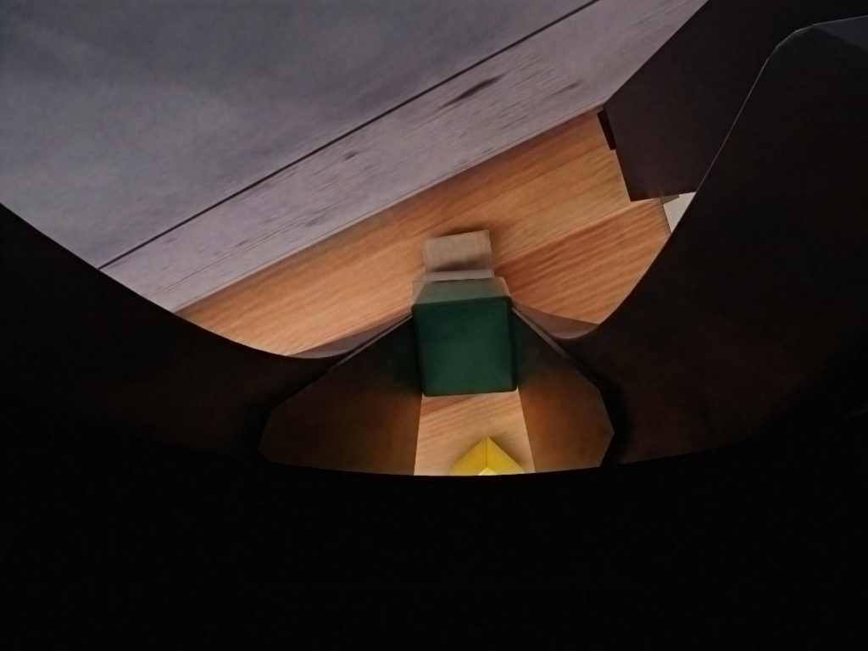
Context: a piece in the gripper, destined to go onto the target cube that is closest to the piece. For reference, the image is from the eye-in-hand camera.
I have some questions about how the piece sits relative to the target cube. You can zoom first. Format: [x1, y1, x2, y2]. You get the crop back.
[380, 210, 600, 430]
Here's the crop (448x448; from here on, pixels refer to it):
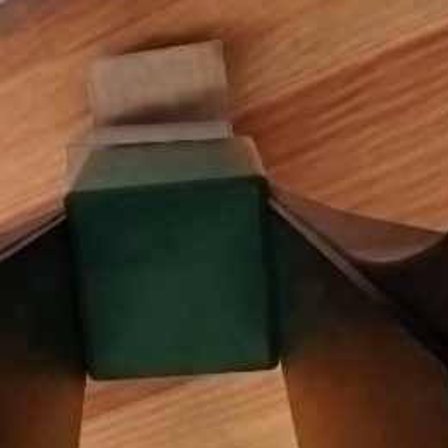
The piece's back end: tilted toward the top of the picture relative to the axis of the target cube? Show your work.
Leading end at [175, 224]
20 mm back along its center line: [174, 266]
If it were straight, that would be at [170, 255]
The difference has a component of 11.0 px toward the bottom of the picture
At about 6.41 px/mm, that's 11.0 / 6.41 = 1.7 mm
Its back end leans asin(1.7 / 20) = 5° that way, so its leading end points toward the top of the picture
Final answer: no
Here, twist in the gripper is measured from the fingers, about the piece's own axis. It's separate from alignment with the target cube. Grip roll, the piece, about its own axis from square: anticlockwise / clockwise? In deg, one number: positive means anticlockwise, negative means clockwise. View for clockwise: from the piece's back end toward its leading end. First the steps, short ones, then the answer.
Across its leading end, its midline runs from [94, 231] to [258, 217]
Square in the fingers, that would run from [94, 232] to [258, 217]
So it's rolled about 0°
Final answer: 0
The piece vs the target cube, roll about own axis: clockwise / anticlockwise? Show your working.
Across its leading end, its midline runs from [94, 231] to [258, 217]
Matched to the target cube, that would run from [94, 228] to [258, 221]
So it's rolled about 2° anticlockwise
Final answer: anticlockwise
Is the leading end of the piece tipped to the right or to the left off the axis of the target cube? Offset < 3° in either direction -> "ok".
ok
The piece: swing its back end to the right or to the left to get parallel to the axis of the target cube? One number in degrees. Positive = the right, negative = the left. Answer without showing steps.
-2
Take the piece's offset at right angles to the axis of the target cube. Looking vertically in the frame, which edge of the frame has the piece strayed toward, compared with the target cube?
The top edge
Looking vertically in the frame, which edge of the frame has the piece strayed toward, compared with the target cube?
The top edge
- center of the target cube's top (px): [148, 225]
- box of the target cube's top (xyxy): [63, 137, 231, 306]
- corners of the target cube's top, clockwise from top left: [63, 145], [226, 137], [231, 302], [76, 306]
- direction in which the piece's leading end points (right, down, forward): [0.08, -0.32, 0.94]
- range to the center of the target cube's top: 14.8 cm
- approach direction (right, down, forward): [0.11, -0.24, 0.96]
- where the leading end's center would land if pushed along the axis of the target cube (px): [176, 219]
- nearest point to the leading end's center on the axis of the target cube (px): [147, 230]
